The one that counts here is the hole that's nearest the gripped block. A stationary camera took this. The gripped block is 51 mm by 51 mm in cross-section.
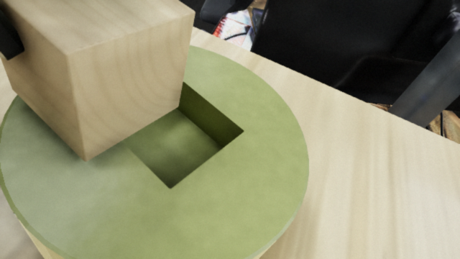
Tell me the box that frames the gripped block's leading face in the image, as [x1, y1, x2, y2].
[11, 53, 179, 163]
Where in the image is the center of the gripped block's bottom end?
(101,99)
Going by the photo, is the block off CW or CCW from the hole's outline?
It's off 2° CCW.
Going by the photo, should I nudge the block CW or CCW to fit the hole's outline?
Nudge it 2° CW.
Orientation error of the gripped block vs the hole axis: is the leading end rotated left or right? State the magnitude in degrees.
0°
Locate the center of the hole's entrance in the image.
(174,123)
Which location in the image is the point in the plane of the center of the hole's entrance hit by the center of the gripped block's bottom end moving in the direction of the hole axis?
(102,107)
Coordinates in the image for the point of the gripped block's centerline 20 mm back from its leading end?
(98,64)
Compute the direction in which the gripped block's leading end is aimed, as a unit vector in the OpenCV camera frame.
[-0.25, 0.65, 0.72]
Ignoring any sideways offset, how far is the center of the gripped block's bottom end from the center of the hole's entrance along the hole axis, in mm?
5.5 mm
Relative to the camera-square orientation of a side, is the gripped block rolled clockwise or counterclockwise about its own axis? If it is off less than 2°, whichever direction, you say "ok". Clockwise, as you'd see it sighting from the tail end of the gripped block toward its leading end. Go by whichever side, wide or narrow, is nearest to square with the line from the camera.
counterclockwise
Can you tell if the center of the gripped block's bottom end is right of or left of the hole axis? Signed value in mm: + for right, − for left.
-33.8
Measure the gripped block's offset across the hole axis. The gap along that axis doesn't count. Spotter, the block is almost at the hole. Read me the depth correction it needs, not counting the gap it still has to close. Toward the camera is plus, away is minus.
+8.8 mm
